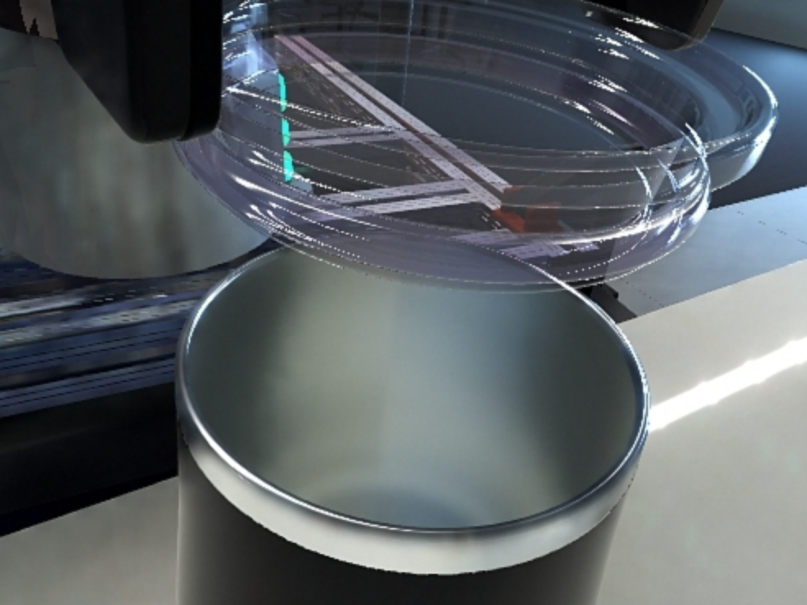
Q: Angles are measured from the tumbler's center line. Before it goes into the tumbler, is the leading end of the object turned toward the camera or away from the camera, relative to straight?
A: away

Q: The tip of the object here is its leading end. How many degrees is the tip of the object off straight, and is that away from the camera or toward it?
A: 4°, away from the camera

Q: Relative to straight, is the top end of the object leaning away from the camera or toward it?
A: It leans 4 degrees toward the camera.

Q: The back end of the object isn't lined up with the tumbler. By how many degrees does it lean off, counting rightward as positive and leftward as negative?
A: +3°

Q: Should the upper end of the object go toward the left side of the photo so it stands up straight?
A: Yes

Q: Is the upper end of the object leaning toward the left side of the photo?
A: No
